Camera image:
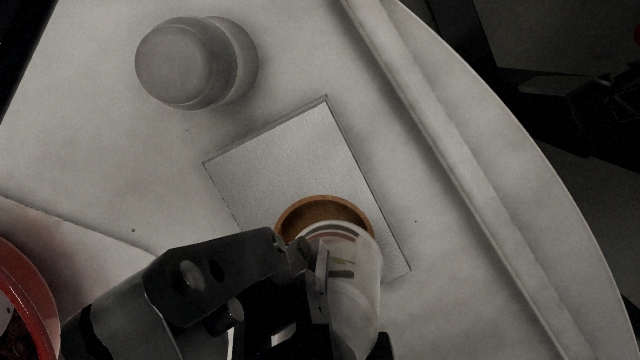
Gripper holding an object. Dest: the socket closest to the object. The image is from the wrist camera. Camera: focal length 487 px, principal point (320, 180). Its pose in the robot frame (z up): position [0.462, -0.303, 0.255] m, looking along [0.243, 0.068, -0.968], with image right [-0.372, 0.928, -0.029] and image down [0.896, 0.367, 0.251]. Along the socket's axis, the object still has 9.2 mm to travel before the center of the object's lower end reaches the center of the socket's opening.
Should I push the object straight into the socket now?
Not yet. Tilt the object's tail end 5 degrees right and 3 degrees toward the camera, pivoting on its leading end. Shift the object 5.8 mm left and 5.3 mm toward the camera. Then slide it straight in.
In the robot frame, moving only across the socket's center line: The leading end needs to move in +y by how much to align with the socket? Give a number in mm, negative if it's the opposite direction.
-7.3
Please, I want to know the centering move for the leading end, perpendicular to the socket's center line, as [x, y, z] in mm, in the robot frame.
[-2.9, -7.3, 0.0]
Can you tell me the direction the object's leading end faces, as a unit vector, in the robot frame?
[-0.07, 0.06, -1.00]
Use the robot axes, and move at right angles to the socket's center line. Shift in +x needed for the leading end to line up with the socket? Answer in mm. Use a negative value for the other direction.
-2.9
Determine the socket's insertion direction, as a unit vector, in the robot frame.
[0.00, 0.00, -1.00]
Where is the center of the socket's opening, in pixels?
(323, 244)
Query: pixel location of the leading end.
(335, 263)
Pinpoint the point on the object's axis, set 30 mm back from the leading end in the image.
(329, 297)
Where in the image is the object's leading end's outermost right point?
(383, 266)
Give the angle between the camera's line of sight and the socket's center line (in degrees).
22 degrees
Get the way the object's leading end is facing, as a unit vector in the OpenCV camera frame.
[0.11, -0.29, 0.95]
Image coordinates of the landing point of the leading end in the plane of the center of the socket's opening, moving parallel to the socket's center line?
(335, 255)
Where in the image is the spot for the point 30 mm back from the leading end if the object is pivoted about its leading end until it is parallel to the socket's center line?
(335, 294)
